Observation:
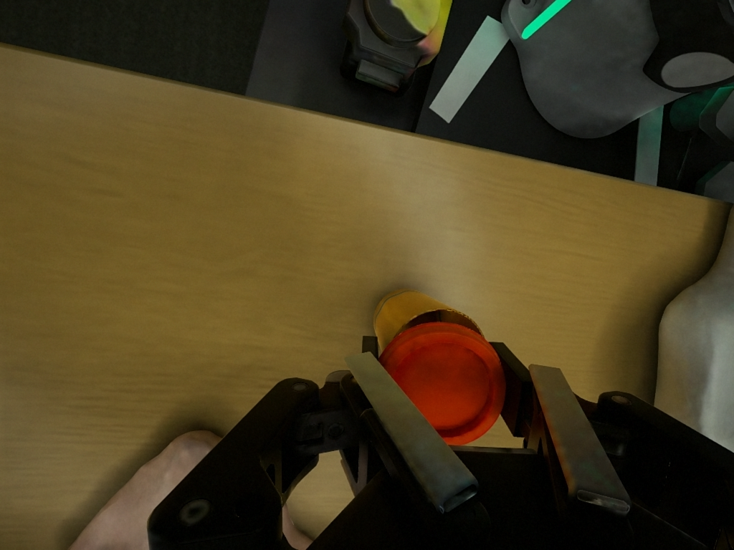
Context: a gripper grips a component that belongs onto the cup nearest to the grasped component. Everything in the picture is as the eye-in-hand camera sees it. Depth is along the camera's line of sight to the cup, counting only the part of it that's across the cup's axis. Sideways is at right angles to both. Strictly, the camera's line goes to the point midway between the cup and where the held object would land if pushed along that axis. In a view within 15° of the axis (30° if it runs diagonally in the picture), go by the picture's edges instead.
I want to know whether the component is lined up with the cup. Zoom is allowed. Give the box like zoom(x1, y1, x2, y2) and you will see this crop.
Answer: zoom(340, 250, 570, 480)
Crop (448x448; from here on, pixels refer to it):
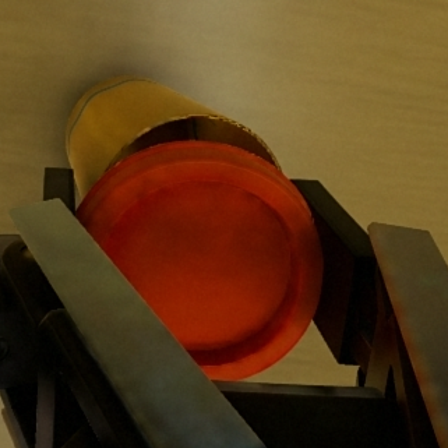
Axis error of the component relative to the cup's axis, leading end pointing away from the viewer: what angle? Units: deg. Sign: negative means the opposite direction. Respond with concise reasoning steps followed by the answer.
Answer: Leading end at (191, 258)
10 mm back along its center line: (202, 283)
If it were straight, that would be at (212, 280)
The difference has a component of 4.3 px toward the viewer
At about 4.49 px/mm, that's 4.3 / 4.49 = 1.0 mm
Its back end leans asin(1.0 / 10) = 6° that way, so its leading end points away from the viewer
=> 6
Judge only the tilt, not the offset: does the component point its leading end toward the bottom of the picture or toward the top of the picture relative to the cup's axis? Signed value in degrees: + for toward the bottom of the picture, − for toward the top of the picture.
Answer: -10
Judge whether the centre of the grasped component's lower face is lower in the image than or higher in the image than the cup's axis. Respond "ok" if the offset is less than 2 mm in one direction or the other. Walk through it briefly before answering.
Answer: Leading end at (191, 258), cup at (194, 212)
Gap along the axis ≈ 7.2 mm
Pushed straight on, it lands at (177, 245)
Its miss has a component of 34.8 px toward the bottom of the picture
Scale that way ≈ 4.6 px/mm
Offset = 34.8 / 4.6 = 7.6 mm
=> lower
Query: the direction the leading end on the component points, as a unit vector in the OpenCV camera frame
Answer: [-0.03, -0.19, 0.98]
